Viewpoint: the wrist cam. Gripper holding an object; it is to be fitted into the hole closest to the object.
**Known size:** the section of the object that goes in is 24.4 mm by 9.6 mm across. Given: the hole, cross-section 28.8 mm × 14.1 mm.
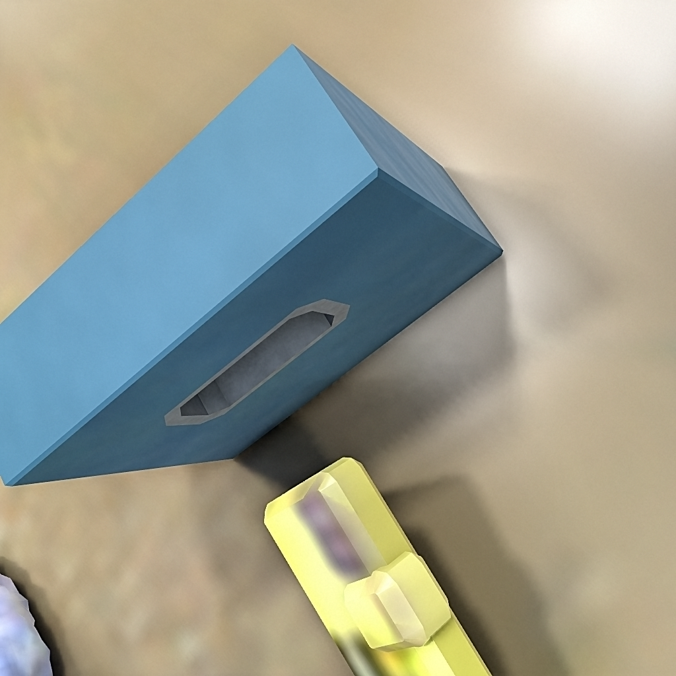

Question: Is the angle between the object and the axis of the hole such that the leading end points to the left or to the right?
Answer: Left
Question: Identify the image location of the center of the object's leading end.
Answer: (303,481)
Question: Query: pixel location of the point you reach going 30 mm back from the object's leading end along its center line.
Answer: (399,640)
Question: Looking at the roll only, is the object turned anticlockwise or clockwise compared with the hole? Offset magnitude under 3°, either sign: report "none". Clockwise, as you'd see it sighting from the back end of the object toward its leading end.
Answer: Anticlockwise
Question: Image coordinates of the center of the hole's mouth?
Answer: (257,366)
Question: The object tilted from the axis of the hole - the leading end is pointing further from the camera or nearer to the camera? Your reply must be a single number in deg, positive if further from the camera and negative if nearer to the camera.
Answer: -11
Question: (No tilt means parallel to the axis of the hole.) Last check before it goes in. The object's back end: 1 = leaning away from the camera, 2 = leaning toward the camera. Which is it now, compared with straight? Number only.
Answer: 1
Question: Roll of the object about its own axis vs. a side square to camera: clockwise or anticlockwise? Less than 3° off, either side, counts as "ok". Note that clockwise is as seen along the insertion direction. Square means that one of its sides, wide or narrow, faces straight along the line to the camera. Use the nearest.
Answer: Clockwise
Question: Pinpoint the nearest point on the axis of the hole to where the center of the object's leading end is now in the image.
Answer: (311,461)
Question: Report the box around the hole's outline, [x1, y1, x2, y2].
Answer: [180, 311, 334, 416]
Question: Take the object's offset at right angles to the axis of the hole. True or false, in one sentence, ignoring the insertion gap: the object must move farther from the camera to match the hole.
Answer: False, it must not move farther from the camera.
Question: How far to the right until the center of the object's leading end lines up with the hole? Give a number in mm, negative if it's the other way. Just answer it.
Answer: 2.7
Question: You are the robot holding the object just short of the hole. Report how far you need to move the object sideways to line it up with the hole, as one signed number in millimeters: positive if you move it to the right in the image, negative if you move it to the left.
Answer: +2.7 mm
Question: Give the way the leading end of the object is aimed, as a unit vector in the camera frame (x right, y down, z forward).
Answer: [-0.53, -0.84, 0.12]
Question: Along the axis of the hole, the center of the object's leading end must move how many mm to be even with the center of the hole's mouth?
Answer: 17.9 mm
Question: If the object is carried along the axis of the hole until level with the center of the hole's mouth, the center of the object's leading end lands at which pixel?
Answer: (253,392)
